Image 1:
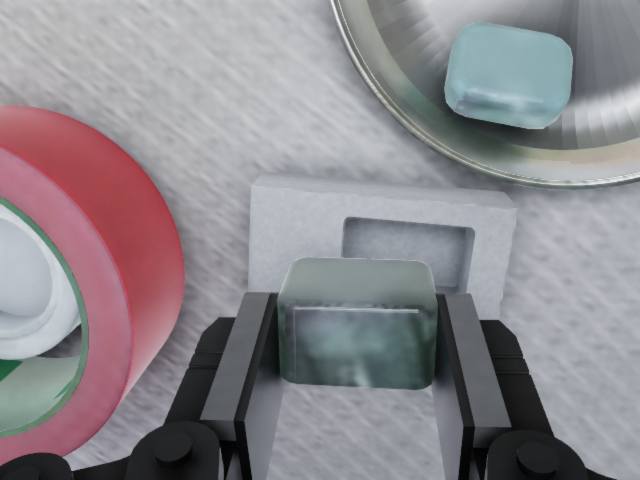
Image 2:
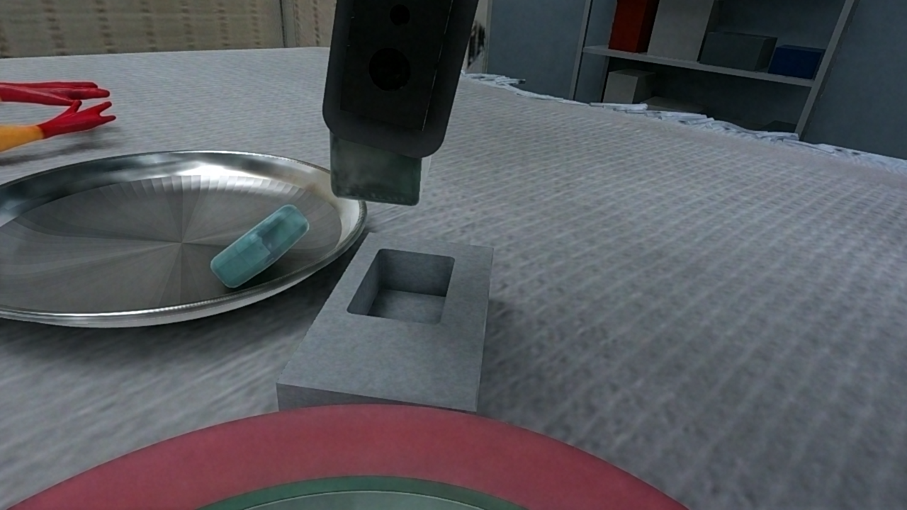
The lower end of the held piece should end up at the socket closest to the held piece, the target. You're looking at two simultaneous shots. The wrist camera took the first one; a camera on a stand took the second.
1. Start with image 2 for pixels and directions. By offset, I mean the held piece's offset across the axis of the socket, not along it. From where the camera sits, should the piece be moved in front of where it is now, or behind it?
behind
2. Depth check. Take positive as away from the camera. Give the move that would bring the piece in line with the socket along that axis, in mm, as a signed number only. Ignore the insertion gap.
+11.1
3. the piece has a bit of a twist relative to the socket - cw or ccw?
ccw
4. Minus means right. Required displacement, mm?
-5.8 mm
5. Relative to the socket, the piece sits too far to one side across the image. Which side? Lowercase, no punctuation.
left
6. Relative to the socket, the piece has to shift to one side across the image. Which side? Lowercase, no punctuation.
right
